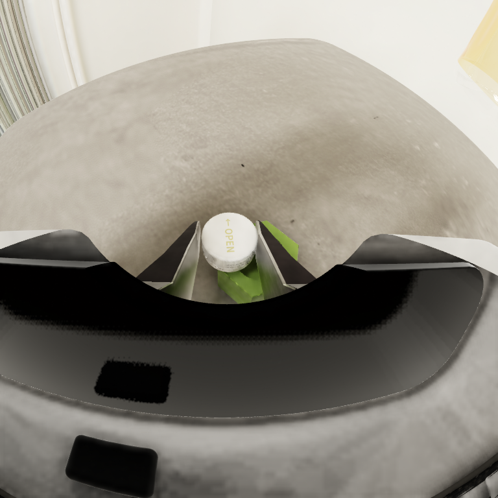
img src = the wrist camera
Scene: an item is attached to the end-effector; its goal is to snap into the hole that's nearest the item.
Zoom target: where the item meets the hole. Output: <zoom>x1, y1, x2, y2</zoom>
<zoom>150, 160, 340, 350</zoom>
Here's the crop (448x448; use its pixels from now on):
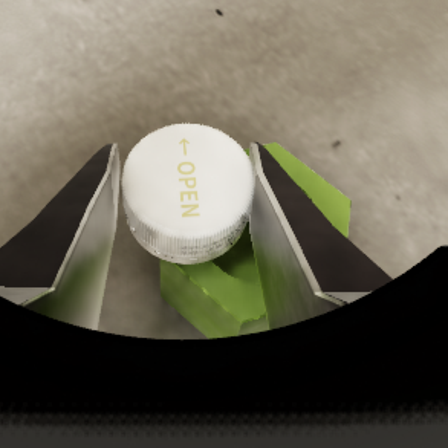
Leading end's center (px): (186, 207)
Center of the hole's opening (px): (260, 224)
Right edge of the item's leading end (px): (247, 219)
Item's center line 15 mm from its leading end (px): (188, 176)
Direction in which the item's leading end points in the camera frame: [-0.10, 0.45, 0.89]
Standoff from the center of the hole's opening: 2 mm
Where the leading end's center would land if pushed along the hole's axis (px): (186, 211)
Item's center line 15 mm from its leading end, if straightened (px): (189, 175)
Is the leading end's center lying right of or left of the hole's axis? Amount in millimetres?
Left, 19 mm
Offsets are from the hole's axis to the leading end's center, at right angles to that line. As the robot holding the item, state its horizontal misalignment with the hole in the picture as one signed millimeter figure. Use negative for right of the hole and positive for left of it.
+19 mm
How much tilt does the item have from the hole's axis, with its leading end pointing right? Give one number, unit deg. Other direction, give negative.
0
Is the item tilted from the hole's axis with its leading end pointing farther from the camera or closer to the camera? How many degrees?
Farther, 1°
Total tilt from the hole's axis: 1°
